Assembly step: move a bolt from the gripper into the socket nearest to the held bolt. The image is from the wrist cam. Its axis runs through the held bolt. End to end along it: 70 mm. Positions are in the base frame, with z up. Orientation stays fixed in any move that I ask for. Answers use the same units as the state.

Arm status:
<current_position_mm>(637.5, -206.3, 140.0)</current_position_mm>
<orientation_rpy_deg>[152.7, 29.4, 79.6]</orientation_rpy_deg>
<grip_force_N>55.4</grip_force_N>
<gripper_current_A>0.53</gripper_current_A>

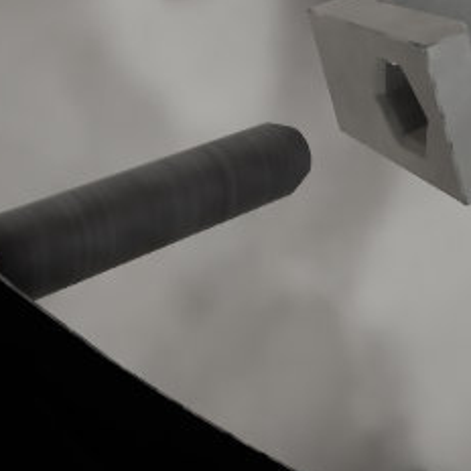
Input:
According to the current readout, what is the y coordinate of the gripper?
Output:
-206.3 mm

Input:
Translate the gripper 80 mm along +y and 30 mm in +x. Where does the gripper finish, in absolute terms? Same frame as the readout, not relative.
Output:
(667.5, -126.3, 140.0)
